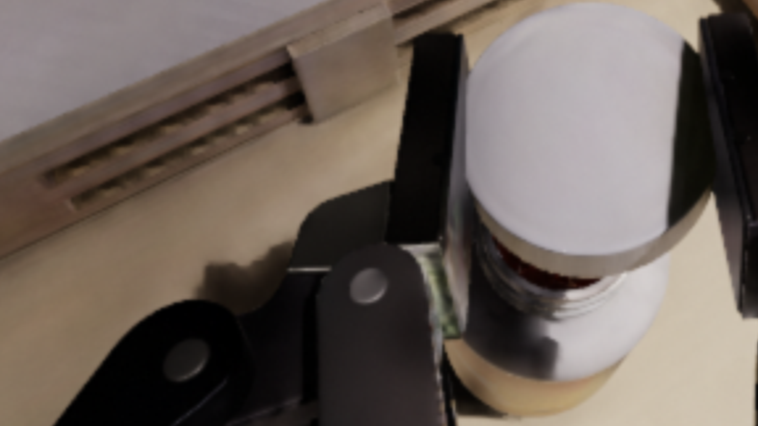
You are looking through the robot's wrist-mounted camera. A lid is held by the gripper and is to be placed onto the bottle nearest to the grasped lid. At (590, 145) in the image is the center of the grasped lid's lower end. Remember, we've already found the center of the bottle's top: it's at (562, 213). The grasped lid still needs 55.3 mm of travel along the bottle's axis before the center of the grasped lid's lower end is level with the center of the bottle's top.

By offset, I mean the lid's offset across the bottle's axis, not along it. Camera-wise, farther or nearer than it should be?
Nearer
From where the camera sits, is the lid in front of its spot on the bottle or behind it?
in front
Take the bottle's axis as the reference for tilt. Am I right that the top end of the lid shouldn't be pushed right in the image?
No
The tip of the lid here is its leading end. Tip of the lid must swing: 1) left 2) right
1
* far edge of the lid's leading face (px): (620, 36)
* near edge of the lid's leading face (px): (555, 273)
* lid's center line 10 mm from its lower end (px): (588, 120)
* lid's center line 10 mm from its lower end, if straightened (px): (598, 120)
